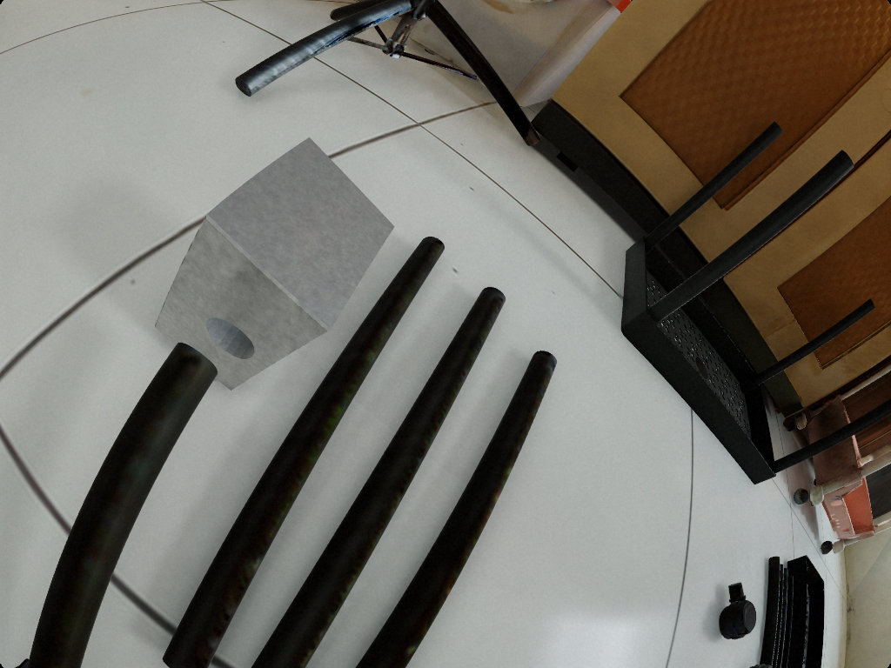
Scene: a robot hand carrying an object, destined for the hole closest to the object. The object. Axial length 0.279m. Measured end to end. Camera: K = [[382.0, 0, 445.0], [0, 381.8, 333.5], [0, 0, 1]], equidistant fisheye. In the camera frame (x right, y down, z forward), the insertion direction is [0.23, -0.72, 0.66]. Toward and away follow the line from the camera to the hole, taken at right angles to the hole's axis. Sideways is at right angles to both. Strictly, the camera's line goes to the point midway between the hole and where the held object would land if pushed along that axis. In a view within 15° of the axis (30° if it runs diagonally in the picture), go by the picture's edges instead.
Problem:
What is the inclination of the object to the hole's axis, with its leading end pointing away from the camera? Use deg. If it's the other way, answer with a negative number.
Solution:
-5
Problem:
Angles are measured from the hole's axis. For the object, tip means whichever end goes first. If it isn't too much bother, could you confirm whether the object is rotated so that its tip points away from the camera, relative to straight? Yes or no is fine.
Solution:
No
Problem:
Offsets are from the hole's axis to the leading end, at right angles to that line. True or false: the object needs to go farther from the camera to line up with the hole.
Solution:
True
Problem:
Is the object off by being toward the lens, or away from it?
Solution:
Toward the lens, 4.2 mm.
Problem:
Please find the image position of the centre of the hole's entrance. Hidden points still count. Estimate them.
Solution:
x=230, y=339
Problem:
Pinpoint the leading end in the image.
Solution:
x=197, y=359
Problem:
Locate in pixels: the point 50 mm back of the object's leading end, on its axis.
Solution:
x=121, y=487
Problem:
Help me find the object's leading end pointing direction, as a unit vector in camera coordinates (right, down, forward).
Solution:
[0.29, -0.75, 0.60]
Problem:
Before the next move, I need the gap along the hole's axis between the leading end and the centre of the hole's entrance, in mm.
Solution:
15.7 mm
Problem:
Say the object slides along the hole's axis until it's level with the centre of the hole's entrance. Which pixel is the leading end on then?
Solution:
x=222, y=326
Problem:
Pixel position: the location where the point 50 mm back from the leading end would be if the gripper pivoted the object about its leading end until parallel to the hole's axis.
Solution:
x=119, y=487
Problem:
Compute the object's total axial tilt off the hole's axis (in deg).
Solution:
5°
